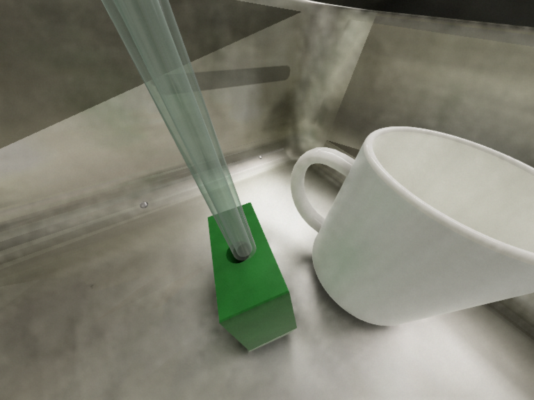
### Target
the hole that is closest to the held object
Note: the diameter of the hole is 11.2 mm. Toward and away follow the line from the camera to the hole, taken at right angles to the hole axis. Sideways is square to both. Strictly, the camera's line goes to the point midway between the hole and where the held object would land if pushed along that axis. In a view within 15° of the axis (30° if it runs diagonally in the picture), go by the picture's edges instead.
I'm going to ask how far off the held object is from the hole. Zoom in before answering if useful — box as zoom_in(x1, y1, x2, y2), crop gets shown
zoom_in(190, 170, 310, 290)
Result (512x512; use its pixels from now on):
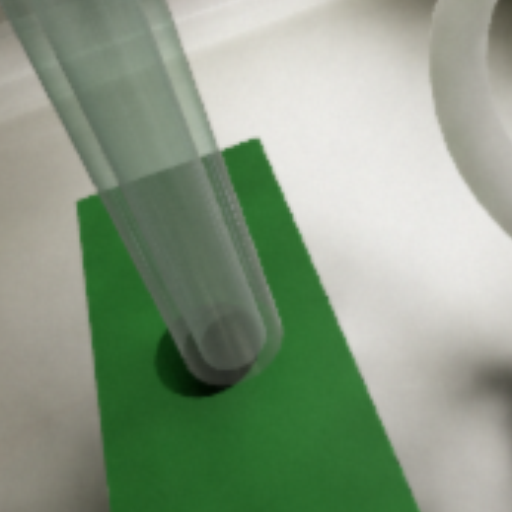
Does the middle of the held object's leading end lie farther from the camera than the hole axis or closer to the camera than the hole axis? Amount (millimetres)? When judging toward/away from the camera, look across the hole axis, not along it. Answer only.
4 mm closer
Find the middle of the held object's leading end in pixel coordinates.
(233, 339)
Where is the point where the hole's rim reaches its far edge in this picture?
(191, 309)
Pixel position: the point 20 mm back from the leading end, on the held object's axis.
(171, 198)
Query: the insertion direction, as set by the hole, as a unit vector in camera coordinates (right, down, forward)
[0.17, 0.75, 0.64]
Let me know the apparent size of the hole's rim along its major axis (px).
113
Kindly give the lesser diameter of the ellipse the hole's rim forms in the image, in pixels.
86
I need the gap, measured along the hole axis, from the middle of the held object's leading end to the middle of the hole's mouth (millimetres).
4
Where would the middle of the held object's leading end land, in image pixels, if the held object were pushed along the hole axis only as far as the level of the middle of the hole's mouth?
(242, 361)
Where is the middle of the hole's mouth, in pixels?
(208, 347)
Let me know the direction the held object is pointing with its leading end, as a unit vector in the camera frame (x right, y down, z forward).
[0.17, 0.75, 0.64]
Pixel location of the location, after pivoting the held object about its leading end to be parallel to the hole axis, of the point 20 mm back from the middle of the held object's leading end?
(172, 198)
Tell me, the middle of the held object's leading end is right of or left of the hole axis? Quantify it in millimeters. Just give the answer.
3 mm right
